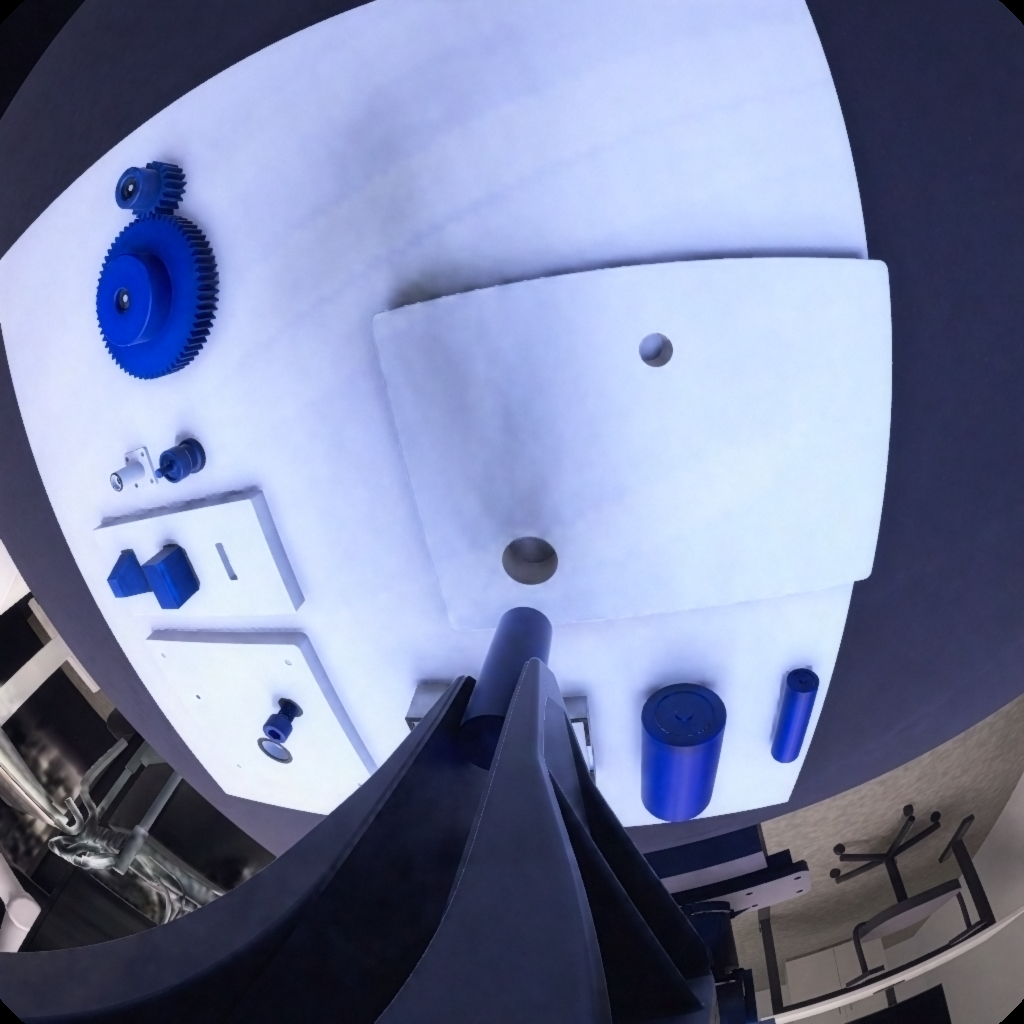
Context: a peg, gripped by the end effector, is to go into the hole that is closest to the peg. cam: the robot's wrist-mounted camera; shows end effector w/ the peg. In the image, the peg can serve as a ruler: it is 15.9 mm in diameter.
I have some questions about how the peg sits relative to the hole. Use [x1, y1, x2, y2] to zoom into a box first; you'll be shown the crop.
[270, 450, 710, 890]
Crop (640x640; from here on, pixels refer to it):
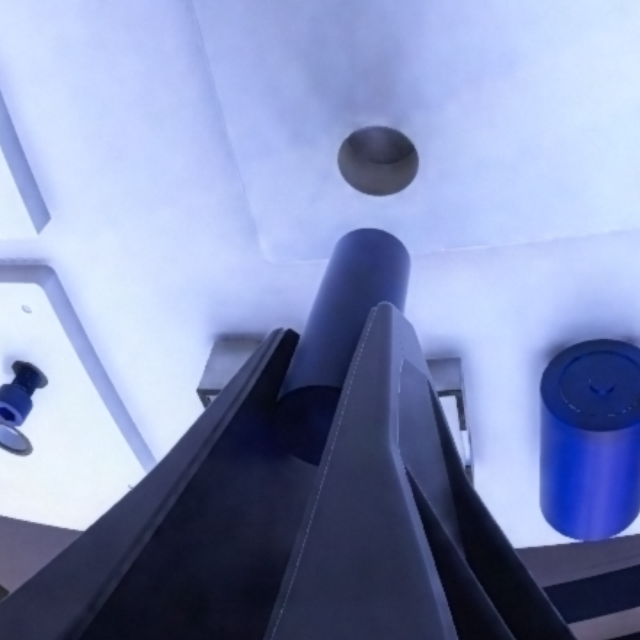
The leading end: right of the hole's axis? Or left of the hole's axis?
Right
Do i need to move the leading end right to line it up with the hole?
No
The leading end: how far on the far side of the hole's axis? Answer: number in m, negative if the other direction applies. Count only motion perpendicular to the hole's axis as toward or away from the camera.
0.0116
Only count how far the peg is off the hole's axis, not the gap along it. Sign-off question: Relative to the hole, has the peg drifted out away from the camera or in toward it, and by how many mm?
Out away from the camera, 11.6 mm
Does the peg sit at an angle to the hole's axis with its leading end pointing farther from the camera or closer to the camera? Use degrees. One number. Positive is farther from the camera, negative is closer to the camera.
9.4
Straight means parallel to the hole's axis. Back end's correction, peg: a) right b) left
a
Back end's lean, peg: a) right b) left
b
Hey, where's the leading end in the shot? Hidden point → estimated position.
[370, 262]
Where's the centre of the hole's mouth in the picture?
[378, 162]
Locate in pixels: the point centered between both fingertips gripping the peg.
[338, 327]
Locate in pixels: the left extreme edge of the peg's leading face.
[331, 256]
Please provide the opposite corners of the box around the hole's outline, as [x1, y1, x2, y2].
[338, 126, 418, 196]
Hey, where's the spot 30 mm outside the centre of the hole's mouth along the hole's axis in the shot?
[364, 247]
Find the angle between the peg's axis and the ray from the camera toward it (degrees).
29.5°
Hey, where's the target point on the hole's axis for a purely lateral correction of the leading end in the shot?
[370, 214]
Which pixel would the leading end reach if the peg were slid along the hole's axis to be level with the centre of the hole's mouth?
[378, 207]
